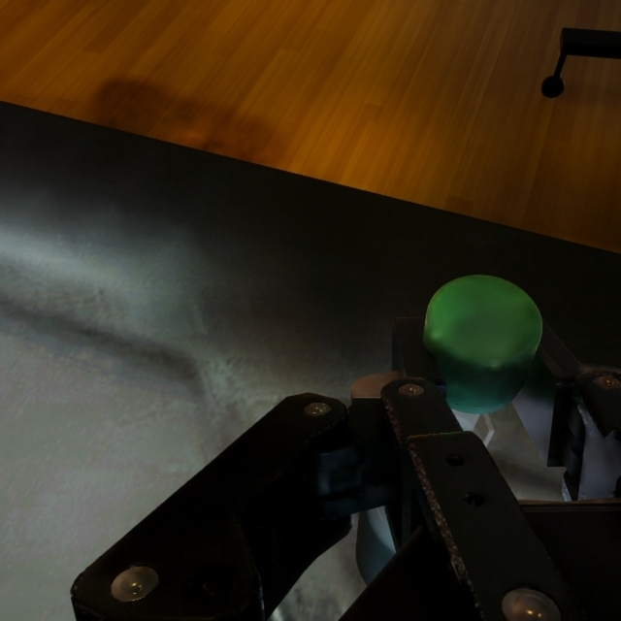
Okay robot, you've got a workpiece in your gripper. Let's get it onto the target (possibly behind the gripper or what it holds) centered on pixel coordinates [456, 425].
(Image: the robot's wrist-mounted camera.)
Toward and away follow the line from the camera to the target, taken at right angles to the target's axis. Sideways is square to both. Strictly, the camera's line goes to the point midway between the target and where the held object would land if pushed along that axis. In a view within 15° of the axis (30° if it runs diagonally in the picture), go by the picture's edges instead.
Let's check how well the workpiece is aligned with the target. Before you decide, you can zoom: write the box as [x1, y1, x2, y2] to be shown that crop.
[320, 260, 590, 530]
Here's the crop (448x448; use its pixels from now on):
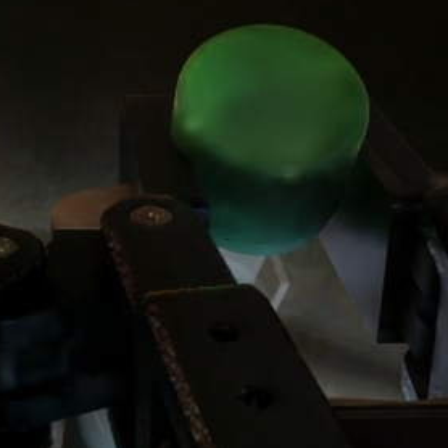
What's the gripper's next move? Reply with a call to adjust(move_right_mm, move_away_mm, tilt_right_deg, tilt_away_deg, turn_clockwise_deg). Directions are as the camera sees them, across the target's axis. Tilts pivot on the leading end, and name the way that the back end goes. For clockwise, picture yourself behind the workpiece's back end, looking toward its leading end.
adjust(1.9, -3.1, 3, -1, 0)
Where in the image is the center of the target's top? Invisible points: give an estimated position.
[226, 274]
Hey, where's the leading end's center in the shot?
[250, 181]
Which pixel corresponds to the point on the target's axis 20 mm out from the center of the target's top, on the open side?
[248, 221]
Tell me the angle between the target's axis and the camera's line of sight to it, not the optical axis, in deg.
26 degrees
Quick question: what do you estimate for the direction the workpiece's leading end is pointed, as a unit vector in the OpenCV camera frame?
[0.07, 0.59, 0.81]
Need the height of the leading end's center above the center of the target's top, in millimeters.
26.1 mm
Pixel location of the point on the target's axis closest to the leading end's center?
[255, 203]
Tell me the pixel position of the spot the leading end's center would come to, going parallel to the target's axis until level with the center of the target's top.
[221, 254]
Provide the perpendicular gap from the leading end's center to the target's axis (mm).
3.6 mm
